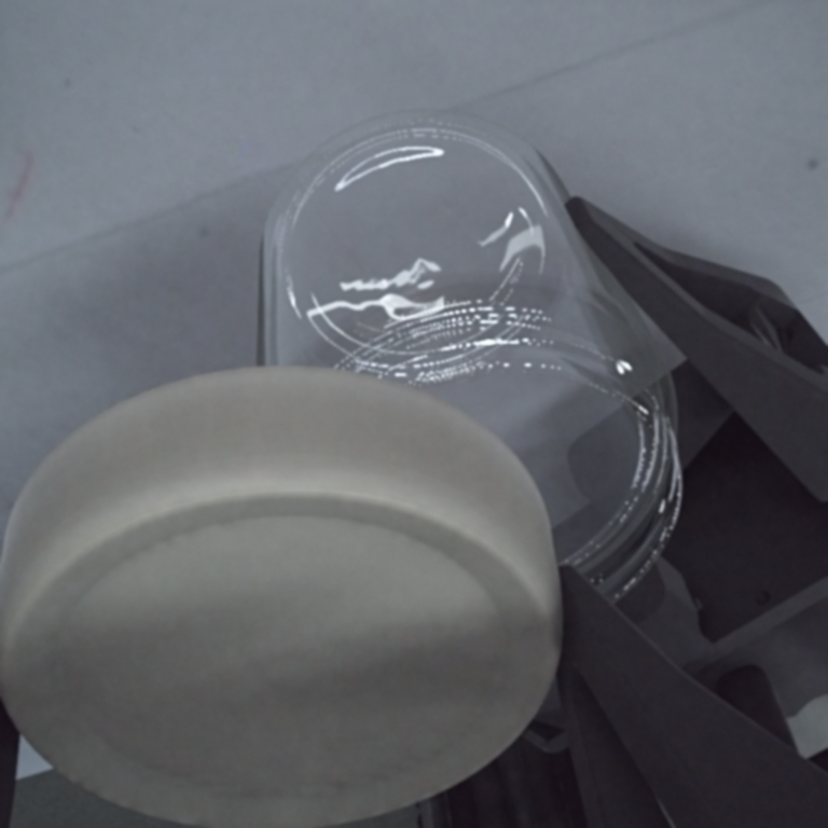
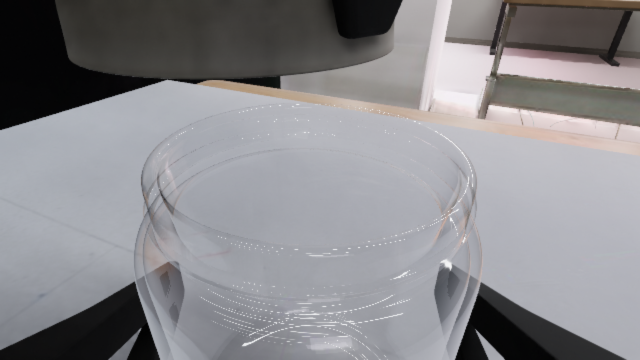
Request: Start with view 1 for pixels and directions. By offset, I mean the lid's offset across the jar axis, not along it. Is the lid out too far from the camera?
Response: No
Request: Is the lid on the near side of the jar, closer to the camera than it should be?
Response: Yes
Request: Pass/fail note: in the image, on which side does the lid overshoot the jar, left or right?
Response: Left
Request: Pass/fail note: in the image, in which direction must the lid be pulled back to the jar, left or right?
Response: Right
